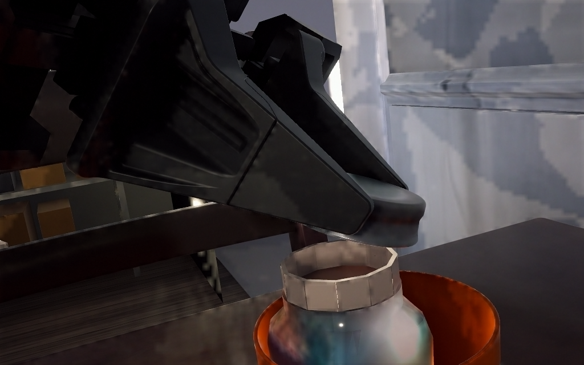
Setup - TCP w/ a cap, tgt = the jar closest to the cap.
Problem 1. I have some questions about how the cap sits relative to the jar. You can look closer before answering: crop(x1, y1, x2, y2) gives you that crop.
crop(200, 95, 470, 365)
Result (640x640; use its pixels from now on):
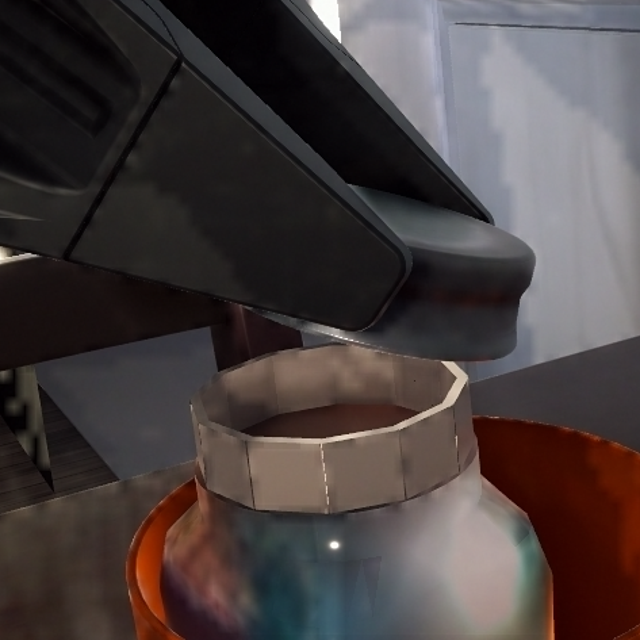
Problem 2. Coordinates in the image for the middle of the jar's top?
(326, 387)
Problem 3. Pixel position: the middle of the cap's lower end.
(359, 306)
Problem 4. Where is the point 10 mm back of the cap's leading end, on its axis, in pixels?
(376, 234)
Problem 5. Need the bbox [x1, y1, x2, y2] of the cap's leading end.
[205, 258, 515, 363]
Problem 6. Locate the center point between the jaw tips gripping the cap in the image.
(439, 278)
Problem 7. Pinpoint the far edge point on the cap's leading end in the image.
(350, 270)
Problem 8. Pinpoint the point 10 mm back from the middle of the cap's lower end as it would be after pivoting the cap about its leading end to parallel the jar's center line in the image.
(351, 233)
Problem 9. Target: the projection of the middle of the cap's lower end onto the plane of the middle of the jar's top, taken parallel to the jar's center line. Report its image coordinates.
(365, 363)
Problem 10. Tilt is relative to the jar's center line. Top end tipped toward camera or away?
away
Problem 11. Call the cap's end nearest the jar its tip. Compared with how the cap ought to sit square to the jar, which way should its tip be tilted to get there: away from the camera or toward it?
Away from the camera
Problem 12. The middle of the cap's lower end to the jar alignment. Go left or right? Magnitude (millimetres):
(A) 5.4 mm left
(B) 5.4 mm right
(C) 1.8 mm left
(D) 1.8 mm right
A
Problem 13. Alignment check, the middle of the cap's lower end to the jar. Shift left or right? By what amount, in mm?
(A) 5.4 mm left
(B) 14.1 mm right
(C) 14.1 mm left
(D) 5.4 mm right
A
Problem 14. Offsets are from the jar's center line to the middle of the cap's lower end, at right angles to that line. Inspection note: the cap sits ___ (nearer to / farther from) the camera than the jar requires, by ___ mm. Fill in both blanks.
Farther from, 7.9 mm
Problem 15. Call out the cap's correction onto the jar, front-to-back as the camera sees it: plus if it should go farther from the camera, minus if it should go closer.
-7.9 mm
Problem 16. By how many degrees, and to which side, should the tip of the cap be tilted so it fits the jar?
19° to the right
